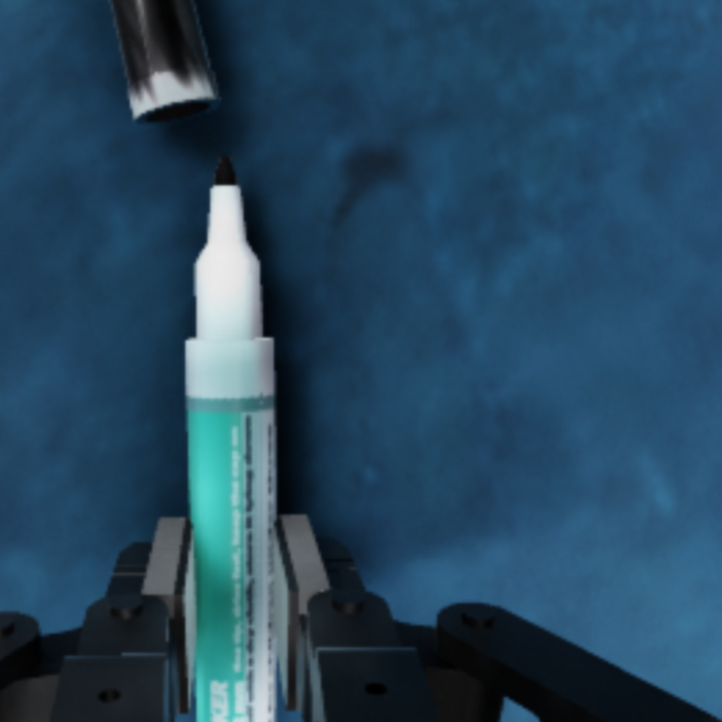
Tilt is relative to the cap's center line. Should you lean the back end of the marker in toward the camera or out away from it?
away

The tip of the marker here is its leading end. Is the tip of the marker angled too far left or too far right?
Too far right

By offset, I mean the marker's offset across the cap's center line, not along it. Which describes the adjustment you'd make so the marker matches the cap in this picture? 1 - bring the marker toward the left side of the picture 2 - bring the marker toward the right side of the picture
1

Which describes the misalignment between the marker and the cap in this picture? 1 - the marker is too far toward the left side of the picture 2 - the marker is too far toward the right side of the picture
2
